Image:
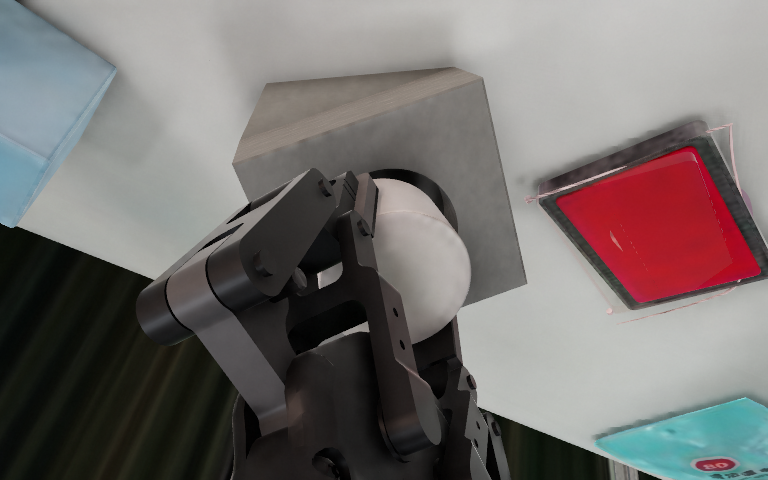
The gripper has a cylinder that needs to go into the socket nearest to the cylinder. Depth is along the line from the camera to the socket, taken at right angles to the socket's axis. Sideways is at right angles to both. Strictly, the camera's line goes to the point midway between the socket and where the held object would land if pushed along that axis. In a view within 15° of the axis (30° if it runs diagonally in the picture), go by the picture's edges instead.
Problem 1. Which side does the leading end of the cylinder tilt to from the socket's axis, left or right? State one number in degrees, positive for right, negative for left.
-0.5
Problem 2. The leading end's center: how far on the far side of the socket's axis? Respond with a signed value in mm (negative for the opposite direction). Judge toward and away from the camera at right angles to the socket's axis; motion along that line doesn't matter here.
-1.8
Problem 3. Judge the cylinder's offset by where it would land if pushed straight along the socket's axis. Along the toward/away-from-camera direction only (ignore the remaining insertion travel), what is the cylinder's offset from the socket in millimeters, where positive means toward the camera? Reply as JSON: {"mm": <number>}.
{"mm": 1.8}
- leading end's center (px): (379, 241)
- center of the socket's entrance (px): (389, 237)
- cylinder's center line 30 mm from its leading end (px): (393, 274)
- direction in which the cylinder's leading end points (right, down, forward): [-0.18, -0.40, 0.90]
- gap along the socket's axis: 3.3 mm
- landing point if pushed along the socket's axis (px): (378, 237)
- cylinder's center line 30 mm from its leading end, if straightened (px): (392, 273)
